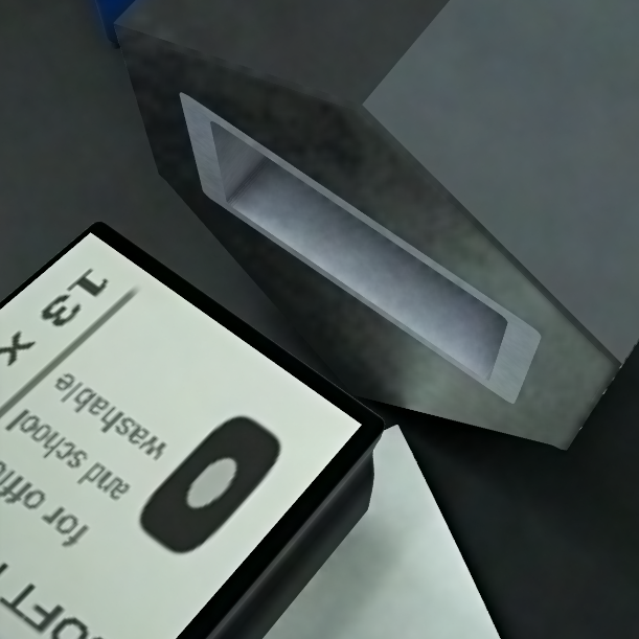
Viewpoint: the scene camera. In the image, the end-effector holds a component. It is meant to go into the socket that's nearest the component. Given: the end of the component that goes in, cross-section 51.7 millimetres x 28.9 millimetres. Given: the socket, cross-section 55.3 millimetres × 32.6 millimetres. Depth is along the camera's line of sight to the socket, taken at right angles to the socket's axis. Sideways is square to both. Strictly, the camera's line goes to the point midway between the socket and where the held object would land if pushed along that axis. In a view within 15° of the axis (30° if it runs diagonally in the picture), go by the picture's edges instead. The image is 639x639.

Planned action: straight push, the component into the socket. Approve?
Not yet. Tilt the component's tail end 5° right and 11° away from the camera, pivoting on its leading end. Turn it 4° clockwise, as seen from its tail end. Shift the component 4 mm right and 9 mm away from the camera. Then slide it straight in.
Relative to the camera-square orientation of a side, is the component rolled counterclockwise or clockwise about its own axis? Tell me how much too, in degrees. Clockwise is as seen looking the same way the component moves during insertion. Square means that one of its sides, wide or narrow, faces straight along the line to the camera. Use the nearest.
19° counterclockwise
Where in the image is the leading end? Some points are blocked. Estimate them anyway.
[240, 364]
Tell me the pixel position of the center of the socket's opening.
[356, 256]
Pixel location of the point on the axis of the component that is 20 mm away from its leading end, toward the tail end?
[142, 463]
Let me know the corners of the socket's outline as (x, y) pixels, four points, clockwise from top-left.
[209, 118], [509, 320], [488, 382], [226, 203]
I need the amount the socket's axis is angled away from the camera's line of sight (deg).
73
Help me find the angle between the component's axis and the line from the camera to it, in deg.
68
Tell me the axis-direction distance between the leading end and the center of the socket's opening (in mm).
27
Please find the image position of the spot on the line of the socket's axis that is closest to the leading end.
[252, 388]
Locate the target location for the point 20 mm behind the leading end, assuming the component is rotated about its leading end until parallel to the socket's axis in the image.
[150, 476]
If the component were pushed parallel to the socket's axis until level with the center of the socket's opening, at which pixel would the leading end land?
[349, 228]
